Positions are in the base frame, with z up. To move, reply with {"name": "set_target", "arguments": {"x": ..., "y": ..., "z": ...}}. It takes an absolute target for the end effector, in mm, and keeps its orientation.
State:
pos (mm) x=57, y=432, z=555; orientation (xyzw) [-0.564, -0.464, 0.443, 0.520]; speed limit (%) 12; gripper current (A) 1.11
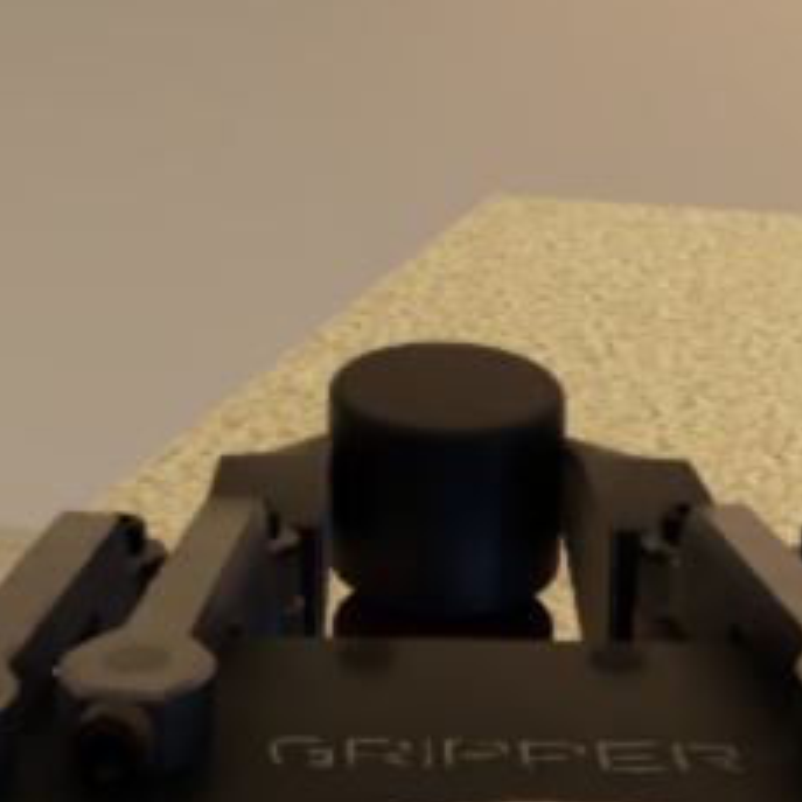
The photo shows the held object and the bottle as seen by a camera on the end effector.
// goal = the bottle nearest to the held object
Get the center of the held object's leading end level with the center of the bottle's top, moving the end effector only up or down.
{"name": "set_target", "arguments": {"x": 57, "y": 432, "z": 552}}
